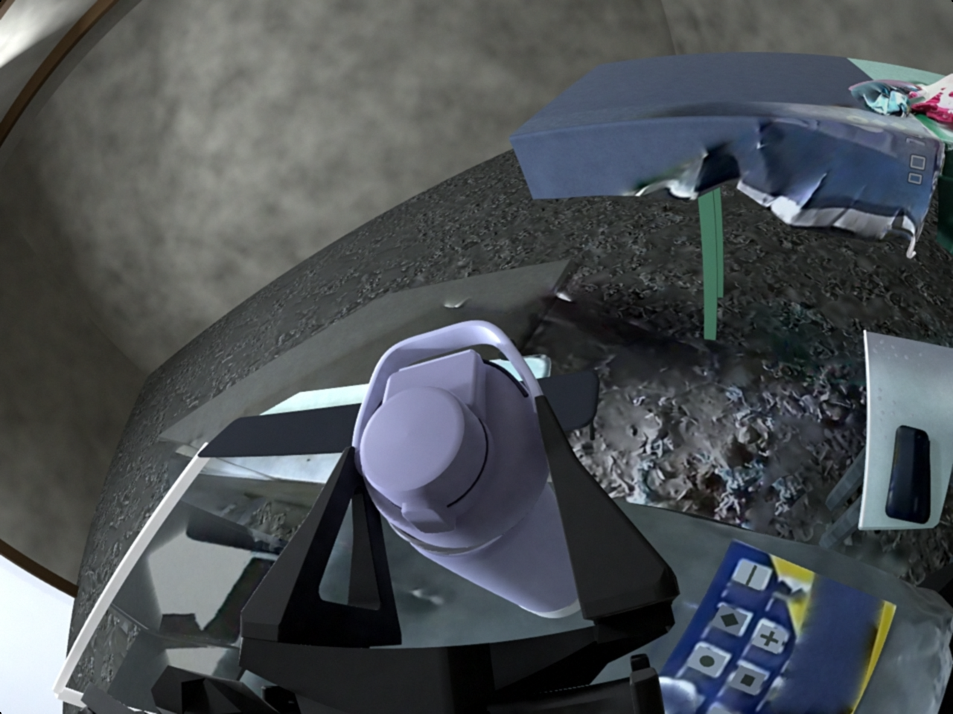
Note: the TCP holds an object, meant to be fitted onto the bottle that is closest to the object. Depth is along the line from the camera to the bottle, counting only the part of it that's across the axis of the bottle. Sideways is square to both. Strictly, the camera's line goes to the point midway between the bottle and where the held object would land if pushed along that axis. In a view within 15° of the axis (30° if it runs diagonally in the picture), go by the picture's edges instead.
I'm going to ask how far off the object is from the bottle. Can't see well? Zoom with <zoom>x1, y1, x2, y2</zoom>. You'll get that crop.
<zoom>330, 320, 650, 640</zoom>
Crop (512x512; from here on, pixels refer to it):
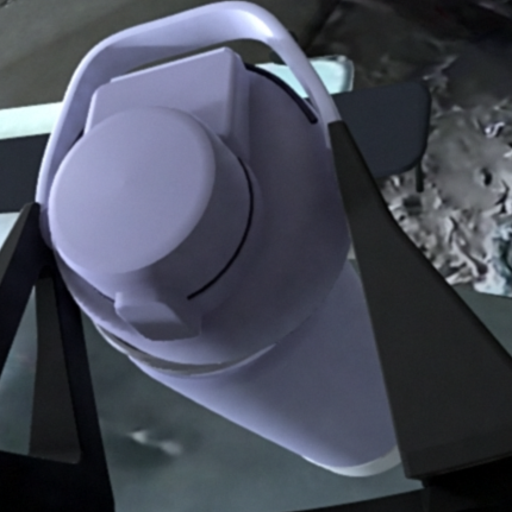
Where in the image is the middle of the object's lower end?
[213, 225]
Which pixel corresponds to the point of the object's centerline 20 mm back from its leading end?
[180, 189]
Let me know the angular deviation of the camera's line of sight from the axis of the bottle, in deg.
38
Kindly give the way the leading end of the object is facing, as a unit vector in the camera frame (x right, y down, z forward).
[0.35, 0.59, 0.73]
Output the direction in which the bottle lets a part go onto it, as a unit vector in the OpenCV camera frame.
[0.38, 0.65, 0.66]
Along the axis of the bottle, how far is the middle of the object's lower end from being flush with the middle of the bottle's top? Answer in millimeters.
6.0 mm
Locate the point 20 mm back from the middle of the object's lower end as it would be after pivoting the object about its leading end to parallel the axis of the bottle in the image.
[177, 183]
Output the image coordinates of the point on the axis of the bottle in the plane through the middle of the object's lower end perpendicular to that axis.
[175, 234]
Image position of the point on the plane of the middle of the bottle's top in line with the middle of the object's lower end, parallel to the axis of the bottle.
[223, 236]
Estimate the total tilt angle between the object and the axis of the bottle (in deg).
6
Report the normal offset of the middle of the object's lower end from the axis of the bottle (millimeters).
10.4
